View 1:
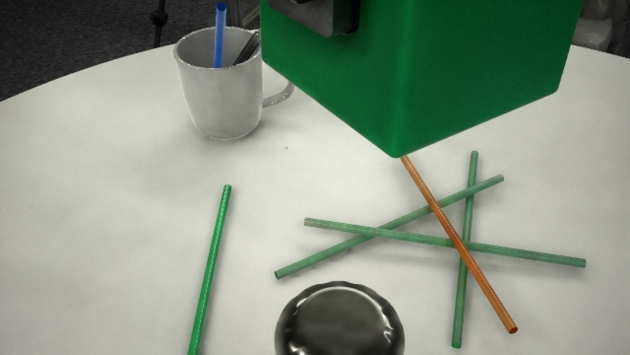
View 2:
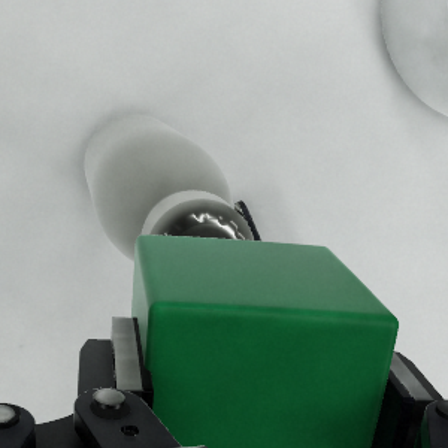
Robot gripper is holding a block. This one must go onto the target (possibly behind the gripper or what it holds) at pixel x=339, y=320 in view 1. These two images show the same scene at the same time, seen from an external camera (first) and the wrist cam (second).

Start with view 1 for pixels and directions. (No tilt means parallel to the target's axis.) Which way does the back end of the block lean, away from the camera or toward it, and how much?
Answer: Away from the camera, 3 degrees.
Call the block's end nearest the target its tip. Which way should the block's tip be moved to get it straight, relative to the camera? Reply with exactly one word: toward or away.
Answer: away
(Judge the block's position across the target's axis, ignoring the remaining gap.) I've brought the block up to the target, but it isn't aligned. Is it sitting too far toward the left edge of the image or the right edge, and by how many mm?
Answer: The right edge, 13 mm
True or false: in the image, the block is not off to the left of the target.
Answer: True
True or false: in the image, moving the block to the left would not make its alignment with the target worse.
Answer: True
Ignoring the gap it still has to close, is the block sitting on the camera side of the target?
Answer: No
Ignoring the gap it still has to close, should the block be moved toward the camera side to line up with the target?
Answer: Yes
